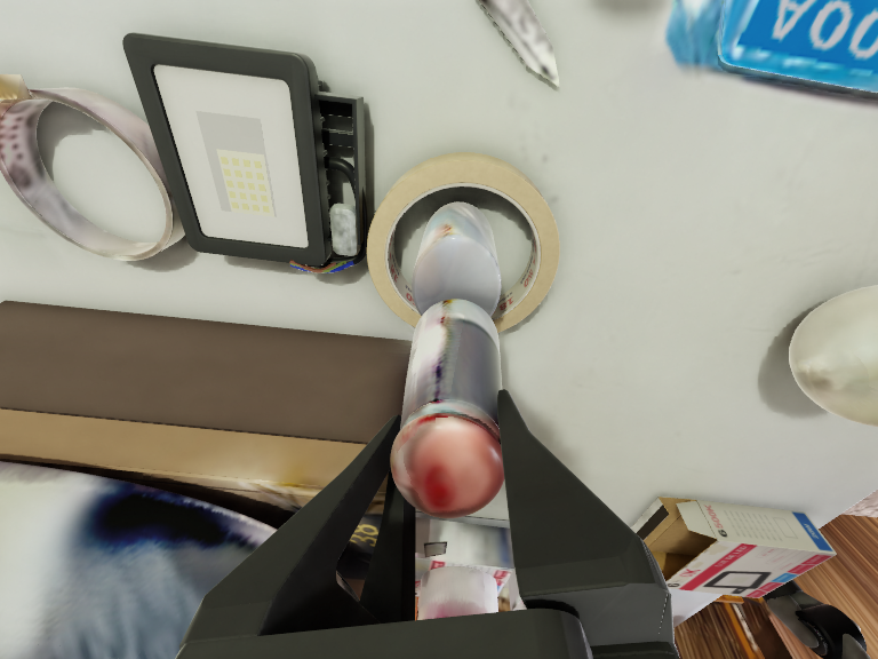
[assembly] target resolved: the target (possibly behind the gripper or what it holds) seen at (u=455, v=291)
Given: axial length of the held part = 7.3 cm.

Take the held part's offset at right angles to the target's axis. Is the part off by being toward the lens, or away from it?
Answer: Away from the lens, 26.1 mm.
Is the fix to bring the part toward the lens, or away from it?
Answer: Toward the lens, 26.1 mm.
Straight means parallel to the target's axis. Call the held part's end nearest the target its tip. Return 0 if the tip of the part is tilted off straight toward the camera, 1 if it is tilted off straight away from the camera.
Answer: 1
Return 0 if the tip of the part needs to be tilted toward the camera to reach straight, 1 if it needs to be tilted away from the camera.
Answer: 0
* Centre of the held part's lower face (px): x=455, y=346
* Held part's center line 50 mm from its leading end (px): x=452, y=429
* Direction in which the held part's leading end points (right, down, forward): [0.06, -0.54, 0.84]
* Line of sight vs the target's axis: 30°
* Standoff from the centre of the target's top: 5.7 mm
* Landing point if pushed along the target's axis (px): x=455, y=338
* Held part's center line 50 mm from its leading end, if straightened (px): x=452, y=435
